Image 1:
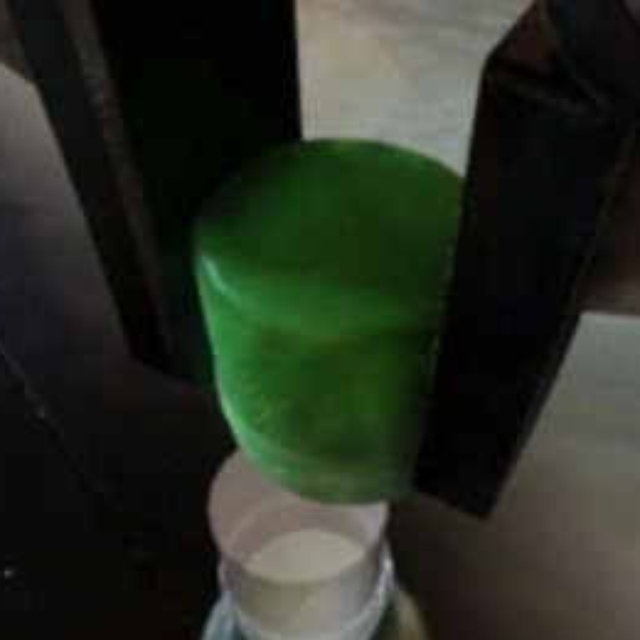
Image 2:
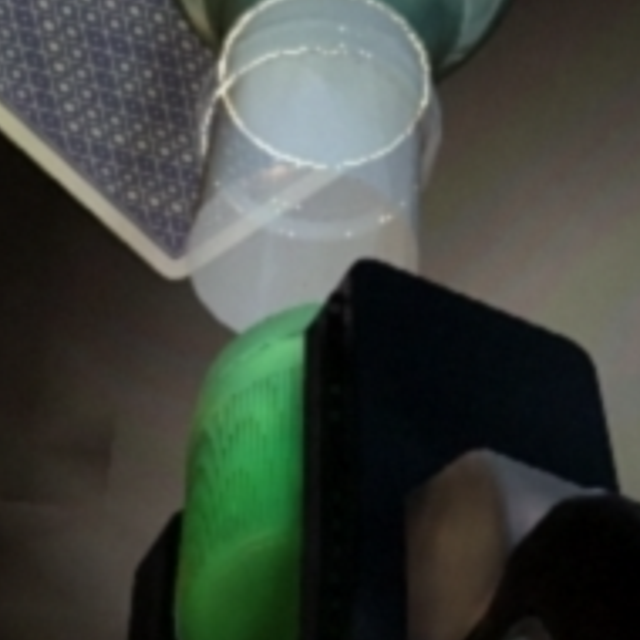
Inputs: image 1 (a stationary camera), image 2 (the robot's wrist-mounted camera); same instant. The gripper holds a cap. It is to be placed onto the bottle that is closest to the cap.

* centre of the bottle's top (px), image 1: (299,500)
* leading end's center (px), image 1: (351,405)
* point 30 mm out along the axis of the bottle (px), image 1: (280,324)
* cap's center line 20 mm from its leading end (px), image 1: (353,250)
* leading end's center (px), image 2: (347,413)
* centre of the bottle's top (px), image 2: (302,263)
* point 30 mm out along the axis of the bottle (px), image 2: (271,522)
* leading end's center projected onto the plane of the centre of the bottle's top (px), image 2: (354,315)
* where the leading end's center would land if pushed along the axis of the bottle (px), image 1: (349,466)

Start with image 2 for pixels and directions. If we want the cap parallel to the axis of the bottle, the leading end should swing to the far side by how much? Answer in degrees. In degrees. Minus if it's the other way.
0

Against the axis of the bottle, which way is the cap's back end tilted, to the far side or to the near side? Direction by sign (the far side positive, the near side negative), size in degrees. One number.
0

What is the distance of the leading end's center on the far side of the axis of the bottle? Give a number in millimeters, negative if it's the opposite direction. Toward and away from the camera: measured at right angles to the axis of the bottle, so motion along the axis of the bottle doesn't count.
5.5

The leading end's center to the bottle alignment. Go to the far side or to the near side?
near side
